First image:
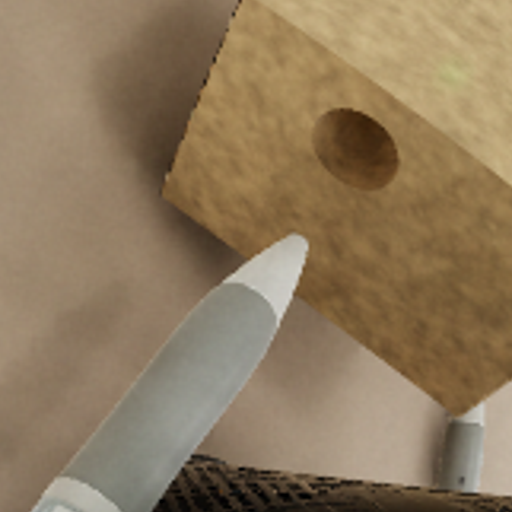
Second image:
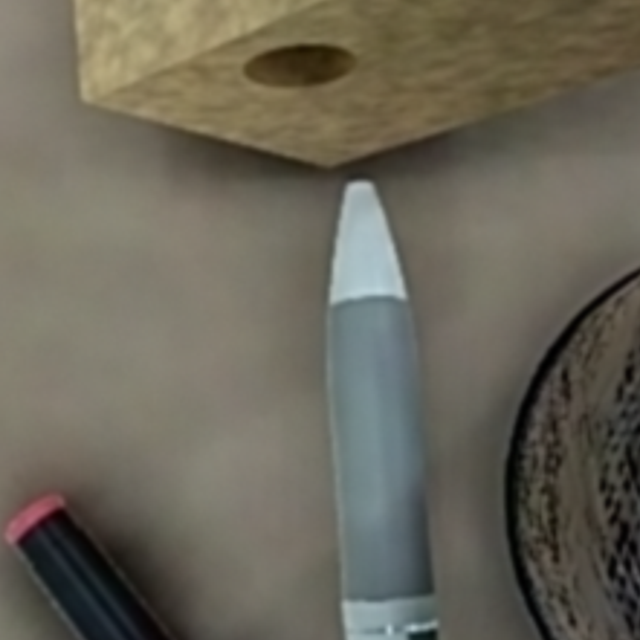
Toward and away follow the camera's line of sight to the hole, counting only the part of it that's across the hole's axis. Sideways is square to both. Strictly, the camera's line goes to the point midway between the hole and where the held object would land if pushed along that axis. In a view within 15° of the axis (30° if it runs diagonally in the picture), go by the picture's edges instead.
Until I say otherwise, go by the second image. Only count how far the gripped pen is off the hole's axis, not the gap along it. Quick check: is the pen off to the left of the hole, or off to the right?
It's off to the right.
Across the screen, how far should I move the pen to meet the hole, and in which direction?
5.9 mm to the left
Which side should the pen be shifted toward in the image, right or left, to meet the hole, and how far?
Left, 5.9 mm
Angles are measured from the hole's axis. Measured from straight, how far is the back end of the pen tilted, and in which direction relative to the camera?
4°, toward the camera
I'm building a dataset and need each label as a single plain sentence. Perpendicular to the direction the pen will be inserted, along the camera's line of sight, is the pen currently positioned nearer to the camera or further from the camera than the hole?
It is positioned further from the camera.
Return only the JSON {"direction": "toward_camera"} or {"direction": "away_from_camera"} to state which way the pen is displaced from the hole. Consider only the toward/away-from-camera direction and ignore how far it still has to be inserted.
{"direction": "away_from_camera"}
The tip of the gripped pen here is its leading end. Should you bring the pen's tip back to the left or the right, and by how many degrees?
The left, 2°
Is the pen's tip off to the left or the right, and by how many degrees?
The right, 2°
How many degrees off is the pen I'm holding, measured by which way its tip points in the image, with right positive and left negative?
2°
